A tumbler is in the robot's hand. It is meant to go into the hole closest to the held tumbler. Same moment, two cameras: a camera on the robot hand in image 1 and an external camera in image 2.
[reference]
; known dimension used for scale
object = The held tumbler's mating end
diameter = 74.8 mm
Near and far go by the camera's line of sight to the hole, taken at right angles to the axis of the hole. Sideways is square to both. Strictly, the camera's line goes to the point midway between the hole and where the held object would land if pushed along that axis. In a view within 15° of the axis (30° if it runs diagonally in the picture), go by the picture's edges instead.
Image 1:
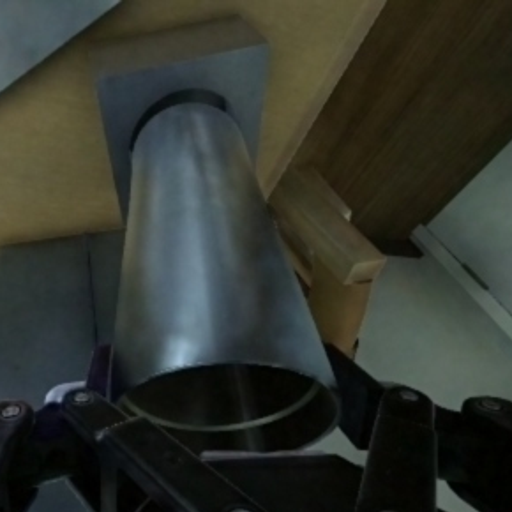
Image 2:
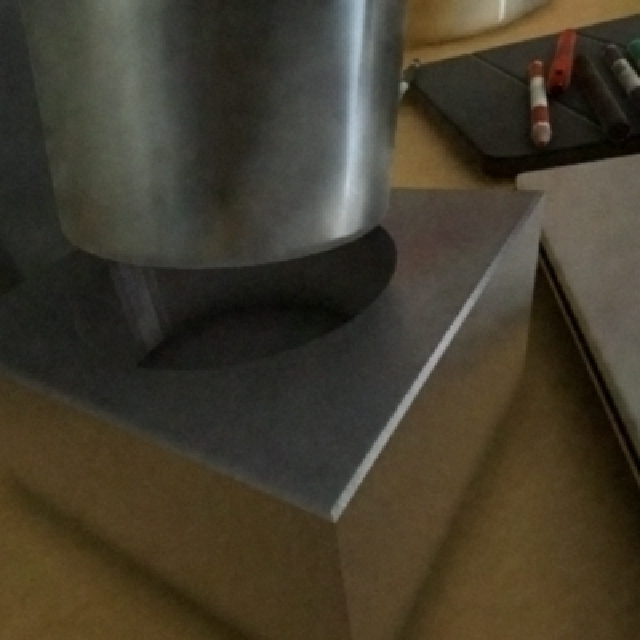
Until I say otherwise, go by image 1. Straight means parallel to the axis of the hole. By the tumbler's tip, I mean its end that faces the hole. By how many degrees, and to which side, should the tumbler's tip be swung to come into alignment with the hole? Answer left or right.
8 degrees, left

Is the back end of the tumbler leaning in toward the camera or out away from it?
toward

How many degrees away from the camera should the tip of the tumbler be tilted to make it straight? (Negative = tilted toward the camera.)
-7°

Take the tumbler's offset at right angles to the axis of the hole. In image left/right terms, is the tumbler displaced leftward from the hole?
Yes

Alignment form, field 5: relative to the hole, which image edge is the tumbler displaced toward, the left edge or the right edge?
Left edge

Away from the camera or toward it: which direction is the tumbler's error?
Toward the camera.

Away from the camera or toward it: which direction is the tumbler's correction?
Away from the camera.
